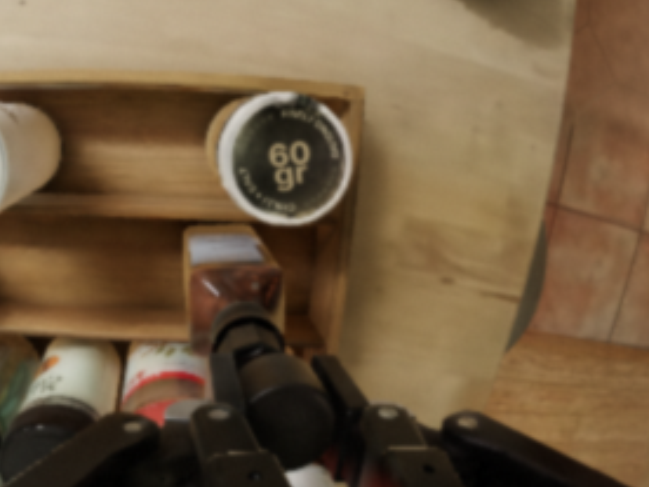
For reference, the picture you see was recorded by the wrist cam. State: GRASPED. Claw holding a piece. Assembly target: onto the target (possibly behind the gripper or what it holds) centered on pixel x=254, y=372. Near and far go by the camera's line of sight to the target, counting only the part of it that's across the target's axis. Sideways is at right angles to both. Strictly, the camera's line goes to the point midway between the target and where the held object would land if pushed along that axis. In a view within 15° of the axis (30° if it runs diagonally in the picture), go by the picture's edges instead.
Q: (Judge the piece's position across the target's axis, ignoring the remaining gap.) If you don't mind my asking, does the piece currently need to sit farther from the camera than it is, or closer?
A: farther

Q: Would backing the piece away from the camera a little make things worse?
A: No

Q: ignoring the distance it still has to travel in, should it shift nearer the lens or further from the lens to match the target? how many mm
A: further from the lens, 2.2 mm

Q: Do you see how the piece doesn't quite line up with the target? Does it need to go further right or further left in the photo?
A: It needs to go further left.

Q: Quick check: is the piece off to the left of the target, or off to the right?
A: It's off to the right.

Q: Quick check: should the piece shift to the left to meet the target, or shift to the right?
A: It should shift to the left.
